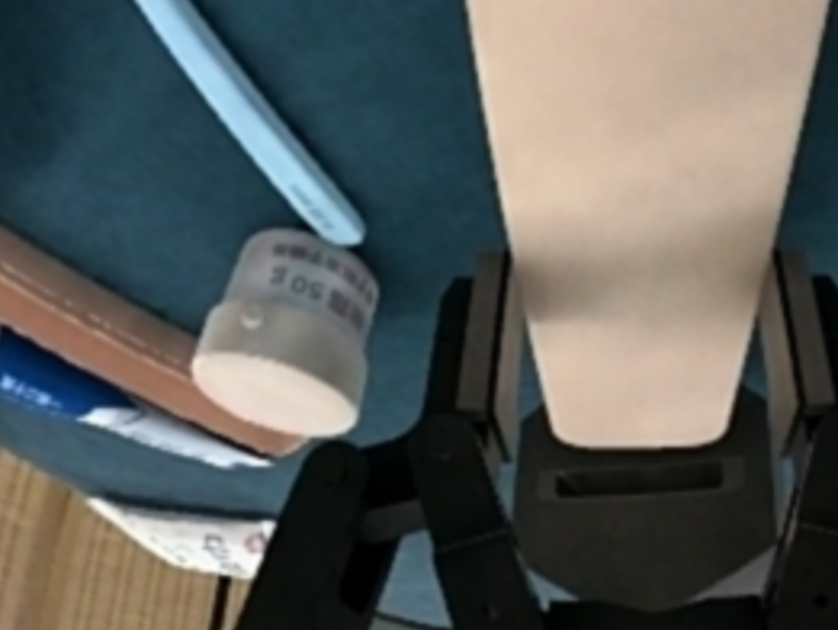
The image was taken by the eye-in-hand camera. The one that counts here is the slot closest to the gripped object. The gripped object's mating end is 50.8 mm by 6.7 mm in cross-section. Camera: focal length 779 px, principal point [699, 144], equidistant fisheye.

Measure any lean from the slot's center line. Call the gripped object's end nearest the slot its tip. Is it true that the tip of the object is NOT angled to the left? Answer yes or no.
no

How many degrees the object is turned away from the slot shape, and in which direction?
2° counterclockwise

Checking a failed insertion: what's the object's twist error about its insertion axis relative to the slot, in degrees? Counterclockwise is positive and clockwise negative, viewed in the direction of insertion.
2°

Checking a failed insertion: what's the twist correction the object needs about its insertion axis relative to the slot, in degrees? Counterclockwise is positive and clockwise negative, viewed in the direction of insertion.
-2°

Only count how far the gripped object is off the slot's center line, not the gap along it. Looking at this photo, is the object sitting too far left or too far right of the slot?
It's sitting too far right.

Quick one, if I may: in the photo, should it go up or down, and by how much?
Down, 11 mm

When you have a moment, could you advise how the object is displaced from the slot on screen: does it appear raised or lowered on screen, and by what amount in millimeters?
Raised, 11 mm
